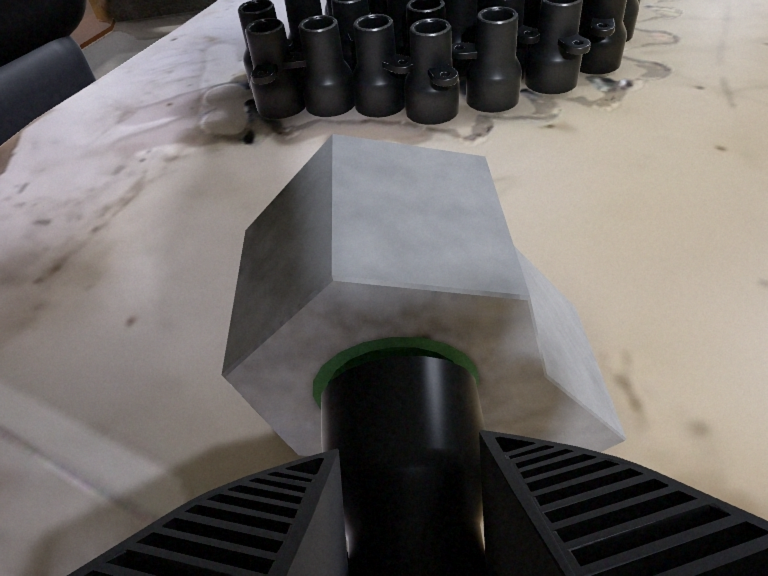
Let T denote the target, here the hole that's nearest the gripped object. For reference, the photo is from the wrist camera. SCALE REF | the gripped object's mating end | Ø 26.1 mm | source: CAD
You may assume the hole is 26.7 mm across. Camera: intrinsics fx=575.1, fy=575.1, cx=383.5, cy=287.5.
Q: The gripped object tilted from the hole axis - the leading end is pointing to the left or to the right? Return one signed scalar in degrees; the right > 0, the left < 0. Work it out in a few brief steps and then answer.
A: Leading end at (399, 397)
20 mm back along its center line: (412, 520)
If it were straight, that would be at (409, 515)
The difference has a component of 2.6 px to the right
At about 6.88 px/mm, that's 2.6 / 6.88 = 0.4 mm
Its rear end leans asin(0.4 / 20) = 1° that way, so its leading end points to the left
Final answer: -1
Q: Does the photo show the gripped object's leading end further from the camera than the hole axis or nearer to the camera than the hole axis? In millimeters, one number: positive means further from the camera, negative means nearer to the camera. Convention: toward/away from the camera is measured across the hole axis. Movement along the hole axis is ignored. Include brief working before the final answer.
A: Leading end at (399, 397), hole at (395, 389)
Gap along the axis ≈ 10.4 mm
Pushed straight in, it lands at (394, 348)
Its miss has a component of 40.8 px nearer to the camera
Scale that way ≈ 3.11 px/mm
Offset = 40.8 / 3.11 = 13.1 mm
Final answer: -13.1
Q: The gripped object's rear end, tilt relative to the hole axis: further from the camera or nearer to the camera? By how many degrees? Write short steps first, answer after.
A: If it were straight, the gripped object would be seen about 57° from end-on
It's seen about 63° from end-on
Its rear end leans 63 - 57 = 6° further from the camera, so its leading end points nearer to the camera
Final answer: 6 degrees further
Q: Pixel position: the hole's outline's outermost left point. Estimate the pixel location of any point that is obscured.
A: (327, 395)
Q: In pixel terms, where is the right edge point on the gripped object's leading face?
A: (477, 389)
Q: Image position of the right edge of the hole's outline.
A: (464, 383)
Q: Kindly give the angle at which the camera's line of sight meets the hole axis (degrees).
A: 56
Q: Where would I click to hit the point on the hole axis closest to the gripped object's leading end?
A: (400, 436)
